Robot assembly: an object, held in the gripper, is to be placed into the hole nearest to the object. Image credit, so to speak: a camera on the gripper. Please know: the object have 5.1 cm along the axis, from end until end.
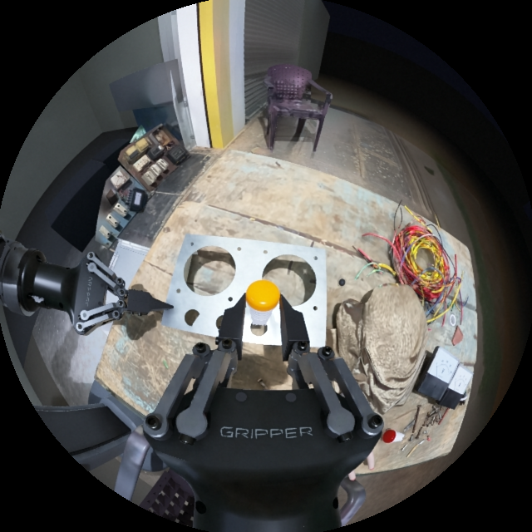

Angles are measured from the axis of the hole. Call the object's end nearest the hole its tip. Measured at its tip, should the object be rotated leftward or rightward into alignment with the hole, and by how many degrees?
Rightward, 2°

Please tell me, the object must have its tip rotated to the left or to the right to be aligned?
To the right.

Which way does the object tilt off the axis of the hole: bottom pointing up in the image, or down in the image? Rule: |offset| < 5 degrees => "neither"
down

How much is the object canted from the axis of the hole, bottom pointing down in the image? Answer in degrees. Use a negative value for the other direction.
+21

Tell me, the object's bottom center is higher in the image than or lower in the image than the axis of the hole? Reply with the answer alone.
higher

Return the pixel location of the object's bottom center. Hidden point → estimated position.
[259, 320]

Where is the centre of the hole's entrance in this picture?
[258, 327]

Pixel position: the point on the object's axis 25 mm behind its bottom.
[261, 307]

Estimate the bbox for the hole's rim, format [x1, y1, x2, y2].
[249, 318, 267, 336]

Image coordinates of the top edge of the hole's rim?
[258, 318]

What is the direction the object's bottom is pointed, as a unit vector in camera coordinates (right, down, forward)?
[-0.09, 0.71, 0.70]

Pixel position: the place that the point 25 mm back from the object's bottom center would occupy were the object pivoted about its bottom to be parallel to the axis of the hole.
[260, 317]

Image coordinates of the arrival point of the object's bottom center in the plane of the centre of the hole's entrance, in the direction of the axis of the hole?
[258, 324]
